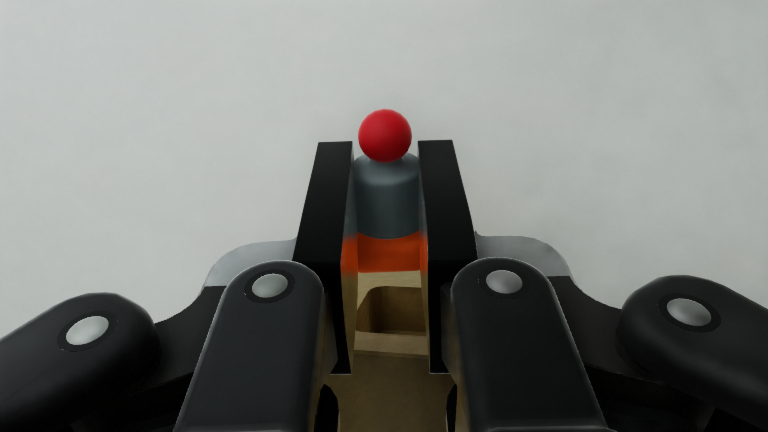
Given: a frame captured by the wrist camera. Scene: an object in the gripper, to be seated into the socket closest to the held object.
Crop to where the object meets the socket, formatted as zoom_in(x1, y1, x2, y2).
zoom_in(230, 20, 600, 390)
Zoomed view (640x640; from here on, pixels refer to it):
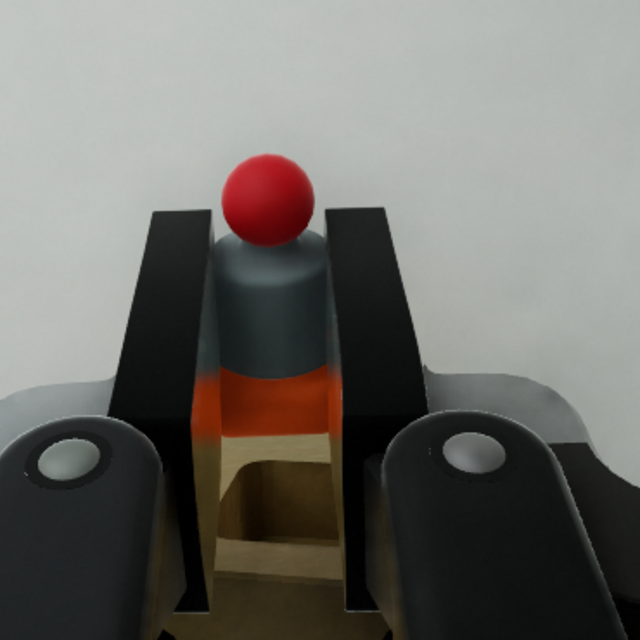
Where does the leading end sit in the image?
(275,396)
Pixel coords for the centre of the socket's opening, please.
(307,499)
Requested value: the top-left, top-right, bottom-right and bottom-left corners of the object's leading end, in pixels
(214,357), (332,351), (344,441), (209,447)
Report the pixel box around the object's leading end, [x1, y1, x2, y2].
[209, 351, 344, 447]
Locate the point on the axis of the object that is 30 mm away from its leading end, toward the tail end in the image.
(265,165)
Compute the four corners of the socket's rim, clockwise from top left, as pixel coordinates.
(245,458), (399,466), (387,550), (198,537)
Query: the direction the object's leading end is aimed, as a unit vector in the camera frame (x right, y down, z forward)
[0.04, 0.83, 0.55]
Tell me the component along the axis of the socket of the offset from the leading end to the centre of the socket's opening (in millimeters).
15.1 mm
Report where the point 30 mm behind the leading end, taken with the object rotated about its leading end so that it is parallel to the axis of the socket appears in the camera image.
(267,145)
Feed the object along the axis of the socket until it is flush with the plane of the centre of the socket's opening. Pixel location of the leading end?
(278,509)
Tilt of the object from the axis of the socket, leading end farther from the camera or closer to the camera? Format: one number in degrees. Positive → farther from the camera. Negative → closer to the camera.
19
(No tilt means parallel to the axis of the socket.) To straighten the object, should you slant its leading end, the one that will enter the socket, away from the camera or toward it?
toward
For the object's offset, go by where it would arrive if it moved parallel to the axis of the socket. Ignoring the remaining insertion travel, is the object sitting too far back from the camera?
No.
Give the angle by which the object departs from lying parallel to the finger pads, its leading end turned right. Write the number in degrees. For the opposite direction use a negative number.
0
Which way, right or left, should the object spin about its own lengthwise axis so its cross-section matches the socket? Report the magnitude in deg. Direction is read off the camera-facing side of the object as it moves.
left, 12°
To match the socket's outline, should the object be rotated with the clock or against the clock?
with
